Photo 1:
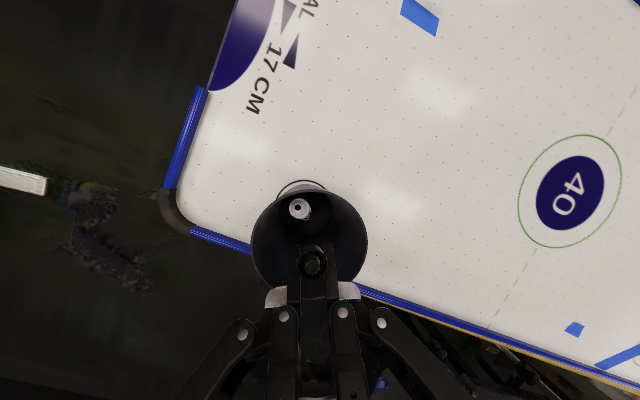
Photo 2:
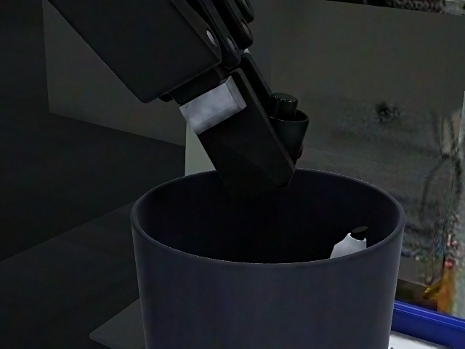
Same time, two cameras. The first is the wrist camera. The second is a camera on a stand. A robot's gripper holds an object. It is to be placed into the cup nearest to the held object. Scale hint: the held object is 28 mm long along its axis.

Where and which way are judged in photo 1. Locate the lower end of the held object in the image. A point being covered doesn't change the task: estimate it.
(311, 255)
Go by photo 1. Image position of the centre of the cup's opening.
(310, 247)
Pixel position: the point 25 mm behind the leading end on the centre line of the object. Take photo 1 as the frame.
(312, 265)
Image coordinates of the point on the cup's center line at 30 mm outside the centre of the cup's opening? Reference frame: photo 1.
(313, 268)
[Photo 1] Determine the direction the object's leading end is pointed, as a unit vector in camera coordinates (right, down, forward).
[-0.06, 0.03, 1.00]
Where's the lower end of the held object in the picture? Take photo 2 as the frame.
(265, 178)
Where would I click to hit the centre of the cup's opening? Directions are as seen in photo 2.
(267, 210)
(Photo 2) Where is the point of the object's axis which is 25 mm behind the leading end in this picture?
(282, 105)
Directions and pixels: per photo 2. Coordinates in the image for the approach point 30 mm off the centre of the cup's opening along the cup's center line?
(268, 121)
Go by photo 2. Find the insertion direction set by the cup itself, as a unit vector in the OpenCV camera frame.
[0.00, 0.94, 0.33]
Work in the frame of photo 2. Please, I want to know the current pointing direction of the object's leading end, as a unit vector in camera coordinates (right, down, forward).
[-0.21, 0.92, 0.33]
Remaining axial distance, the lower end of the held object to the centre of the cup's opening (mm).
10.7 mm
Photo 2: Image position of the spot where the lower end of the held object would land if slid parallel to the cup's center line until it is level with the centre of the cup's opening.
(264, 209)
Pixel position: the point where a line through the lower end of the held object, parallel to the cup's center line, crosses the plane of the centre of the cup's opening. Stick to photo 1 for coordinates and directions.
(310, 248)
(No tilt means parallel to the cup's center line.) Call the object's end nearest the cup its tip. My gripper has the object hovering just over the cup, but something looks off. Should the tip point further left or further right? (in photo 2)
Further right.
